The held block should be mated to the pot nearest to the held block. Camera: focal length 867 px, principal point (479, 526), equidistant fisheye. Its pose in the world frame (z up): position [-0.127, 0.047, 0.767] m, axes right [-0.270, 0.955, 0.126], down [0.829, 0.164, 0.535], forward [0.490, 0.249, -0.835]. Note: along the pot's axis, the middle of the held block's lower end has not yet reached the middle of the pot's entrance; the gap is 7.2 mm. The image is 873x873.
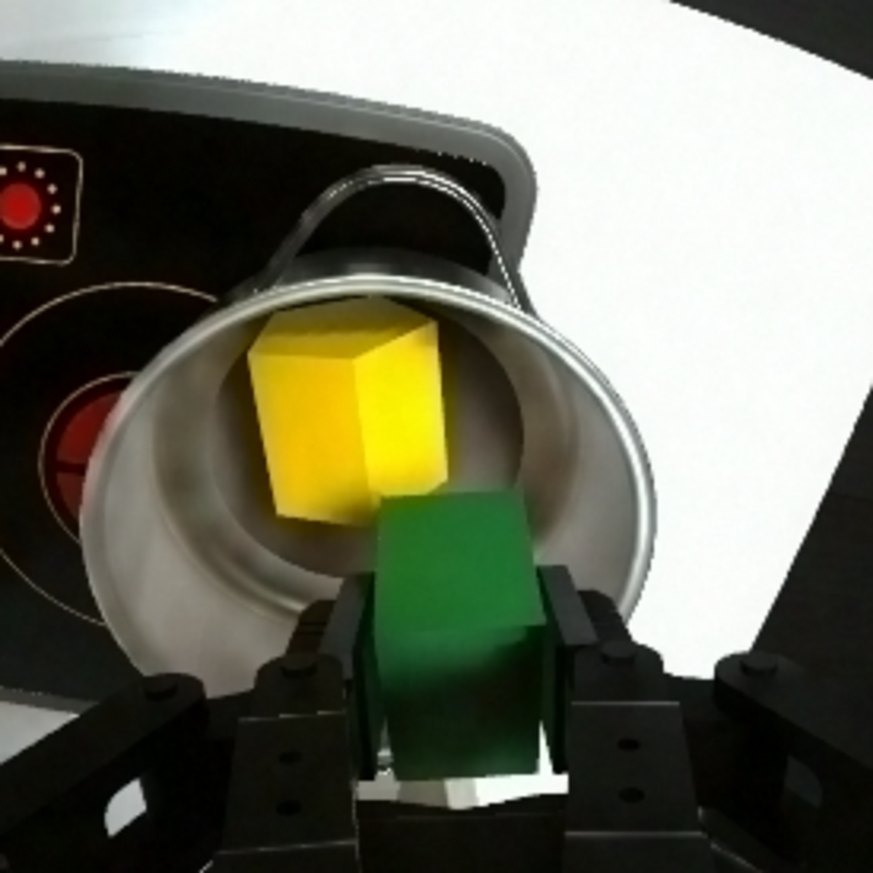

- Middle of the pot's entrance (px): (370, 564)
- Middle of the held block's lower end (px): (454, 571)
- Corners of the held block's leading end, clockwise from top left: (379, 496), (521, 488), (520, 636), (396, 643)
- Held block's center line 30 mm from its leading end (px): (461, 680)
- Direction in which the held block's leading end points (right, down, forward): [-0.06, -0.59, 0.80]
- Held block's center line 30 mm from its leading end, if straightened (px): (472, 671)
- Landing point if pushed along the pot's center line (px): (451, 551)
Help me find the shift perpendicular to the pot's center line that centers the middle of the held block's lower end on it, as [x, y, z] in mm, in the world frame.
[6.4, -15.6, 0.0]
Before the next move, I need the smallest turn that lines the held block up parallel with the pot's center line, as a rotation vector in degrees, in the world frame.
[-3, -5, 0]
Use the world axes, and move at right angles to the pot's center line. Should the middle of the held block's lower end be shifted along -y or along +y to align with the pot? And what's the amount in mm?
-y, 15.6 mm
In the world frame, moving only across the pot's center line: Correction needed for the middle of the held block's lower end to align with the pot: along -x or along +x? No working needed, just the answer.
+x
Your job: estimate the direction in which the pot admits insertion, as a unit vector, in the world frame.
[0.00, 0.00, -1.00]
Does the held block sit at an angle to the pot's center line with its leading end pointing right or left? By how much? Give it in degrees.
Right, 3.9 deg
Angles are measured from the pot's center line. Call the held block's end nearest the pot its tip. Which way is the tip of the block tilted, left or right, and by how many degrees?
Right, 3.9 degrees
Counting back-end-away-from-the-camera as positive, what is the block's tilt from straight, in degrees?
3.5 degrees
